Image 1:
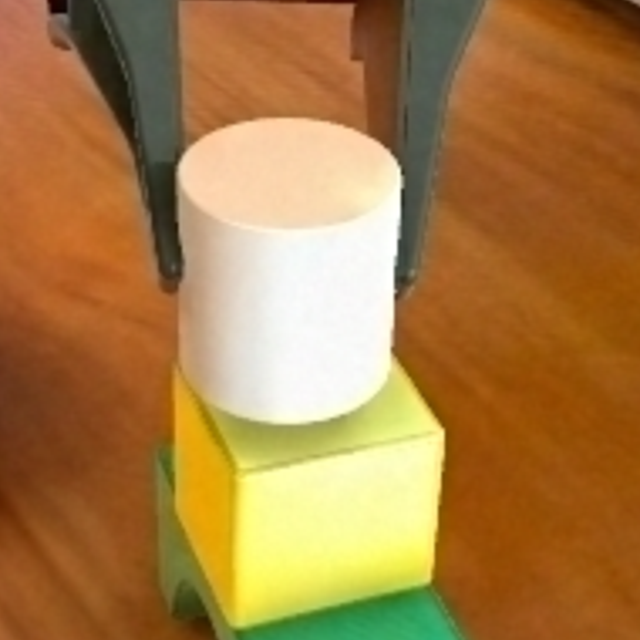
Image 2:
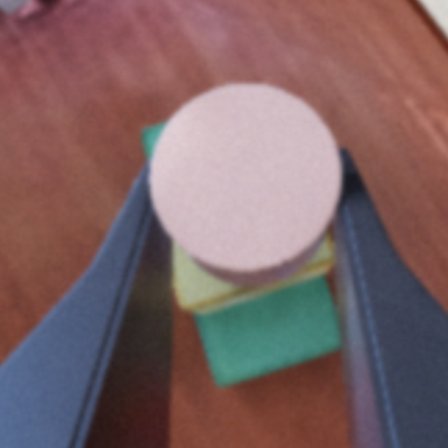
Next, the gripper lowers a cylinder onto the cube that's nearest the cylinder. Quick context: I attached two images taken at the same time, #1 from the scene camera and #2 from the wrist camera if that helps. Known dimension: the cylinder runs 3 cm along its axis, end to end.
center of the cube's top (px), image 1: (307, 392)
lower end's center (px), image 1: (285, 360)
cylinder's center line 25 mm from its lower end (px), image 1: (288, 203)
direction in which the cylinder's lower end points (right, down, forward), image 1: [-0.03, 0.82, 0.57]
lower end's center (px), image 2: (252, 208)
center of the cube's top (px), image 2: (236, 216)
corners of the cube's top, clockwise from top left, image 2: (135, 171), (287, 118), (340, 260), (182, 315)
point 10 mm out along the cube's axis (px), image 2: (233, 208)
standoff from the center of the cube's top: 0.006 m
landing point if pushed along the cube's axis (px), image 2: (253, 213)
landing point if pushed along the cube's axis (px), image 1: (284, 395)
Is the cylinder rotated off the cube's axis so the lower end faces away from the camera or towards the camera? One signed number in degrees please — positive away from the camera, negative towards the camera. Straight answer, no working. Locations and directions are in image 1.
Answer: 1
